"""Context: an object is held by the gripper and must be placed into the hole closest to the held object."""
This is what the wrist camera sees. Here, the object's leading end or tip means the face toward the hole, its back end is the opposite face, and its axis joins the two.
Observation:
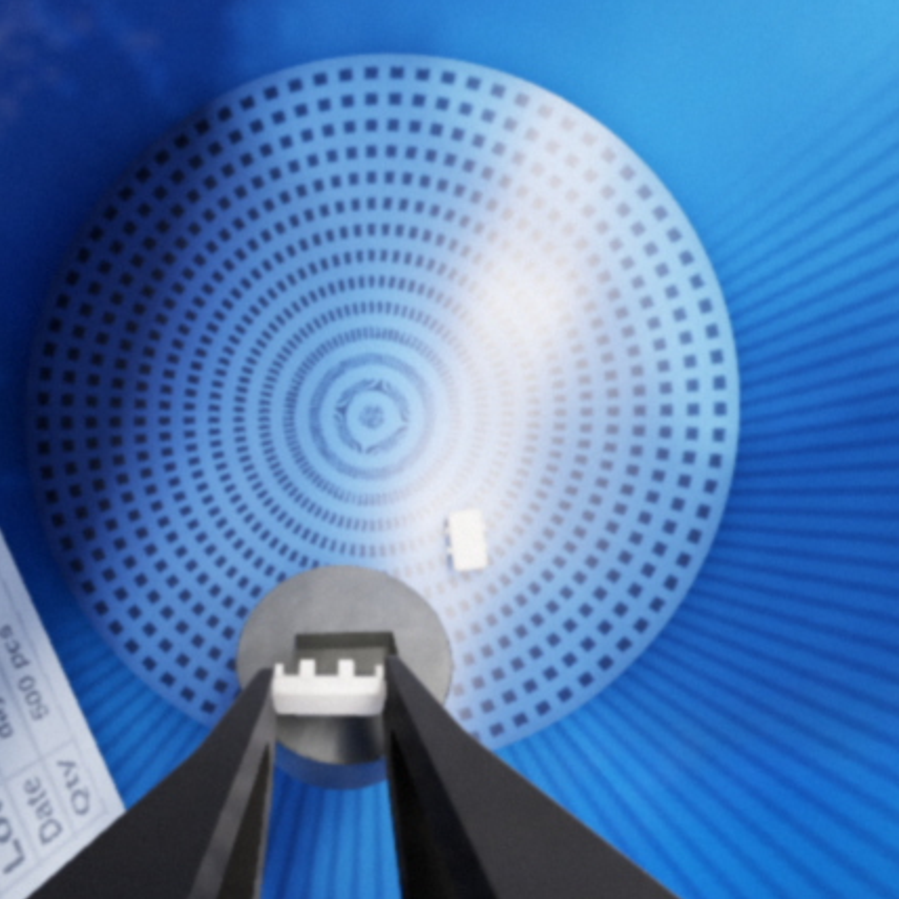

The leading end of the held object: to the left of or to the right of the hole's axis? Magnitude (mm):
Left, 3.0 mm
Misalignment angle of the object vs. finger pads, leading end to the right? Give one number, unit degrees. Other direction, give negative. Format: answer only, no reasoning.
0
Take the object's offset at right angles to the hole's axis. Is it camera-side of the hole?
Yes.
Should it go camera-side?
No.
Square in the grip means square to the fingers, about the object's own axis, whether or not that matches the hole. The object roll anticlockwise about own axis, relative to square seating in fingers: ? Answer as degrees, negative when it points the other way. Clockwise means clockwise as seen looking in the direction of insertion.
-1
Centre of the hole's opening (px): [345, 650]
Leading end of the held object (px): [328, 702]
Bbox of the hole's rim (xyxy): [291, 631, 400, 671]
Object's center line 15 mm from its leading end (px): [328, 675]
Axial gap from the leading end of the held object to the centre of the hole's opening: 10.1 mm
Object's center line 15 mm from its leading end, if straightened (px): [330, 674]
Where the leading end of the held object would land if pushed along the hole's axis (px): [327, 718]
